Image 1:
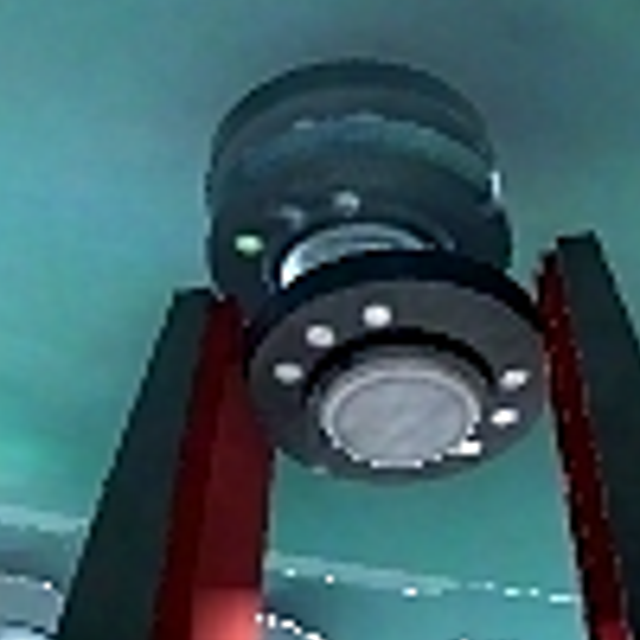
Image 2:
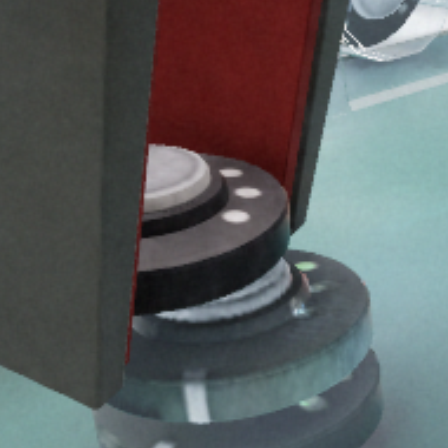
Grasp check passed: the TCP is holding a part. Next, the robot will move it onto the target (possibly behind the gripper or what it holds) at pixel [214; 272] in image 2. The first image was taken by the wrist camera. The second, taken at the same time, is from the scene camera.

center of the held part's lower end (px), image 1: (397, 357)
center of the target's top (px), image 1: (361, 289)
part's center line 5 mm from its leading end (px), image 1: (399, 389)
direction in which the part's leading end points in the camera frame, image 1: [-0.13, -0.70, 0.70]
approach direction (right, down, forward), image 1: [-0.13, -0.77, 0.63]
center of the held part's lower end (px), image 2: (140, 244)
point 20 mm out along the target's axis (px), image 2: (189, 114)
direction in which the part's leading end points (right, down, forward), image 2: [0.07, 0.93, 0.37]
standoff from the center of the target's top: 4 mm
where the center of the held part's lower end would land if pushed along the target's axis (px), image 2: (146, 275)
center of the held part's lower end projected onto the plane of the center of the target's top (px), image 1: (395, 329)
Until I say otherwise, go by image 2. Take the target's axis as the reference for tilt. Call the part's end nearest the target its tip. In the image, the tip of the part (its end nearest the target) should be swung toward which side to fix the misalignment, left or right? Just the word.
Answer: right
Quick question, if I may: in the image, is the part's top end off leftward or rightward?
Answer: It is off 4° rightward.
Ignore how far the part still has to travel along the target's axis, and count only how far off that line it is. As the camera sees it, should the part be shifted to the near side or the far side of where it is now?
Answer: the near side
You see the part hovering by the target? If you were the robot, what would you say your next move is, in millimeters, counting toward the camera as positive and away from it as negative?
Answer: +2 mm
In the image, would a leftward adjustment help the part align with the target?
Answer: No
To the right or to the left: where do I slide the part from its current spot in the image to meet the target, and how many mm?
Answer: To the right, 8 mm
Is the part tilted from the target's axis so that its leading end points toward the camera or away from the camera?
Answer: away
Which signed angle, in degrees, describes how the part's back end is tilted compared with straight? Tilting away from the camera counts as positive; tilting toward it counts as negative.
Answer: -4°
